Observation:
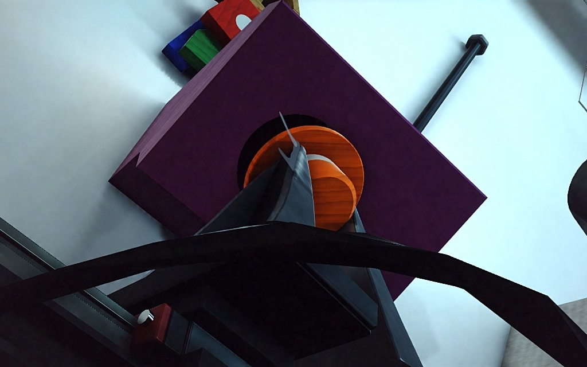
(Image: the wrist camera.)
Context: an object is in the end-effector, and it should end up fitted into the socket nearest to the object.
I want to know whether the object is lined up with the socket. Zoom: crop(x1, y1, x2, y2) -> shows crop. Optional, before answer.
crop(190, 50, 400, 260)
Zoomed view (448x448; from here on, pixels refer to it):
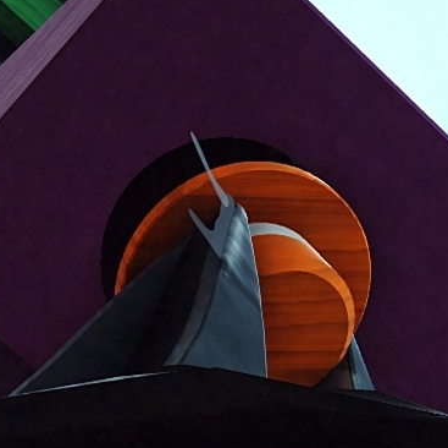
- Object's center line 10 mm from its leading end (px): (266, 316)
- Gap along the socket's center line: 1.91 cm
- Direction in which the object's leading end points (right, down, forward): [-0.31, -0.40, 0.86]
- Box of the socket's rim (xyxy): [101, 138, 341, 378]
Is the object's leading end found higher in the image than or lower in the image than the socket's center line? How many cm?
0.02 cm higher
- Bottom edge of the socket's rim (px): (223, 379)
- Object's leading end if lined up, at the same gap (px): (248, 287)
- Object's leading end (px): (241, 286)
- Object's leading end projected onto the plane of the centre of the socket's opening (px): (217, 259)
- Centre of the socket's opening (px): (223, 260)
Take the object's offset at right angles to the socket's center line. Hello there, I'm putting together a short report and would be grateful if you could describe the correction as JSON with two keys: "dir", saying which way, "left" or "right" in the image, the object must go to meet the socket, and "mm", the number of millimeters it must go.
{"dir": "right", "mm": 0.9}
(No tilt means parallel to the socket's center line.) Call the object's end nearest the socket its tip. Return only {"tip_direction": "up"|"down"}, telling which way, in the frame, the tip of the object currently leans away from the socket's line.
{"tip_direction": "up"}
